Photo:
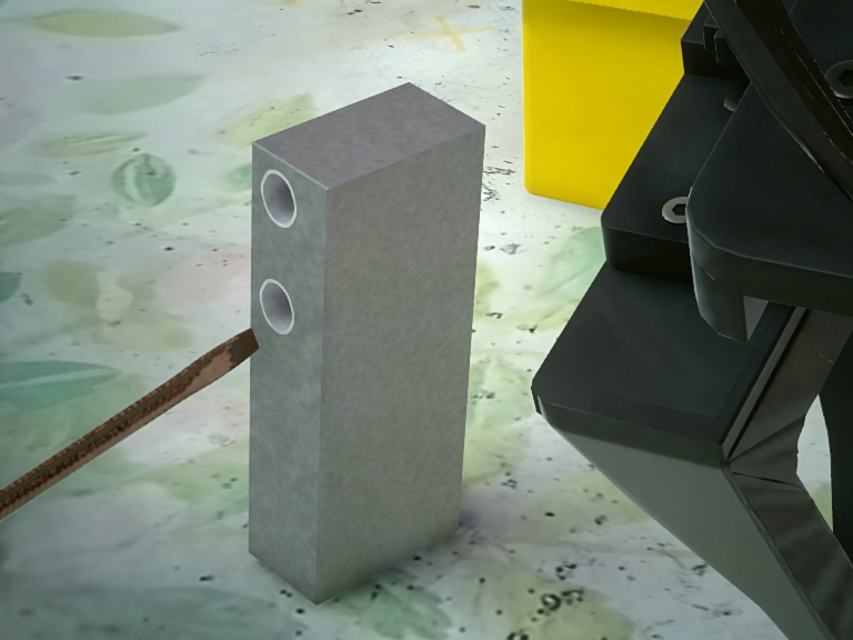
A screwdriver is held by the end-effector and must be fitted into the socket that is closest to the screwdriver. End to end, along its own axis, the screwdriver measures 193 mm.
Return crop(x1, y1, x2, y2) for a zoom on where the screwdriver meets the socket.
crop(140, 290, 340, 490)
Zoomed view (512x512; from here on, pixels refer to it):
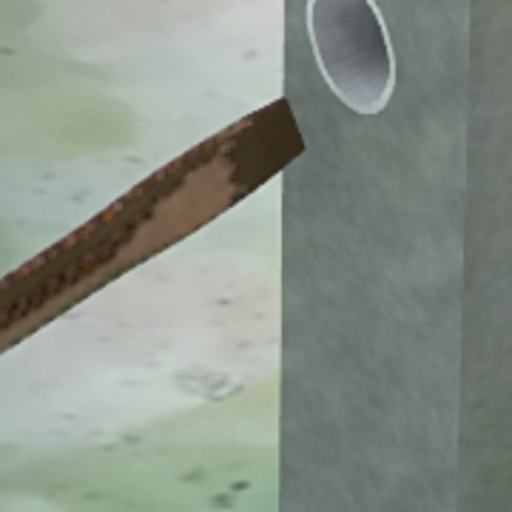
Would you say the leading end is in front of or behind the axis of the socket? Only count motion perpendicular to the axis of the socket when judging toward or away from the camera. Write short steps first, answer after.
Leading end at [294, 123], socket at [350, 42]
Gap along the axis ≈ 3.6 mm
Pushed straight in, it lands at [328, 108]
Its miss has a component of 46.5 px away from the viewer
Scale that way ≈ 6.5 px/mm
Offset = 46.5 / 6.5 = 7.2 mm
So: Behind
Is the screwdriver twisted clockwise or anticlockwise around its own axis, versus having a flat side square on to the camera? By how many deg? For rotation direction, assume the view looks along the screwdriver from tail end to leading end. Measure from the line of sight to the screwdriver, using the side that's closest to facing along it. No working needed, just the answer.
30° clockwise
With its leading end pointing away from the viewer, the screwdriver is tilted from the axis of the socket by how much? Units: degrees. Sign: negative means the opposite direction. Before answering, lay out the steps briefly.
If it were straight, the screwdriver would be seen about 58° from end-on
It's seen about 67° from end-on
Its tail end leans 67 - 58 = 9° away from the viewer, so its leading end points toward the viewer
So: -9
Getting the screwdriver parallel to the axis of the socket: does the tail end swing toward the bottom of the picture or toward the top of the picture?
Up
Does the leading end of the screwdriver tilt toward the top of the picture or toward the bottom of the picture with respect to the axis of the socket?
Up
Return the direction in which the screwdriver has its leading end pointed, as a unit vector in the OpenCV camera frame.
[0.74, -0.51, 0.44]
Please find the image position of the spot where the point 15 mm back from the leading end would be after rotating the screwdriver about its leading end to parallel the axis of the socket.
[149, 187]
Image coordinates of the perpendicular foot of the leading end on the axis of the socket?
[316, 57]
